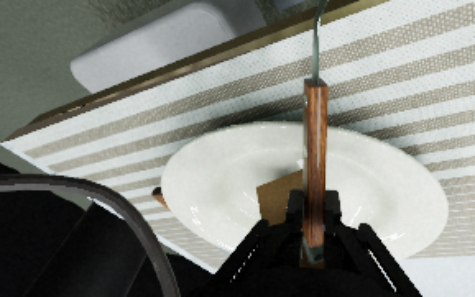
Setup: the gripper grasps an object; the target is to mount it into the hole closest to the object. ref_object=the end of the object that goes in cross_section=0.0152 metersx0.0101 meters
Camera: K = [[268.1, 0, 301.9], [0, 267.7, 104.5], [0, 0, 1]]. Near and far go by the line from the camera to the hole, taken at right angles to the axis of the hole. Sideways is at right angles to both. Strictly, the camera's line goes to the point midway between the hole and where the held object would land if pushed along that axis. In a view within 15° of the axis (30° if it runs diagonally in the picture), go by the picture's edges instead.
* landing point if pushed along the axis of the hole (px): (314, 241)
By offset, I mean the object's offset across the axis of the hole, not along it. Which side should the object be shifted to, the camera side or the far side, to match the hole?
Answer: The camera side, 3 mm.
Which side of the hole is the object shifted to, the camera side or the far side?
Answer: The far side, 3 mm.
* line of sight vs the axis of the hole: 25.0°
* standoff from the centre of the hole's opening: 4 mm
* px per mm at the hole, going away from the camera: 1.7
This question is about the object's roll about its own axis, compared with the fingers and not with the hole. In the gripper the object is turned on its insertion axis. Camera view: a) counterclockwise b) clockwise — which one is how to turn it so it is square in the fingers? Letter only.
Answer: b
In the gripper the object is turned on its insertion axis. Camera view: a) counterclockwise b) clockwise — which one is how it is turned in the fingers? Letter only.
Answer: a
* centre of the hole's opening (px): (315, 246)
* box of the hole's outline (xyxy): [304, 232, 326, 261]
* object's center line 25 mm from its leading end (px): (313, 207)
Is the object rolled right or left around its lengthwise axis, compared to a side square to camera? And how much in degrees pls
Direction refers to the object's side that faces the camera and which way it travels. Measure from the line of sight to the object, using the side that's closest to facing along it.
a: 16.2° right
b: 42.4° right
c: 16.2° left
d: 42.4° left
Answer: a
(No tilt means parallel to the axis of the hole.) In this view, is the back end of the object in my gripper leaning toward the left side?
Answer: No
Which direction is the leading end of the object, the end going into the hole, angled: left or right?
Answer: left
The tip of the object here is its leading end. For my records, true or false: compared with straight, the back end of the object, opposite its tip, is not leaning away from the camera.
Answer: False
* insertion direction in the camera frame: [0.24, 0.75, 0.62]
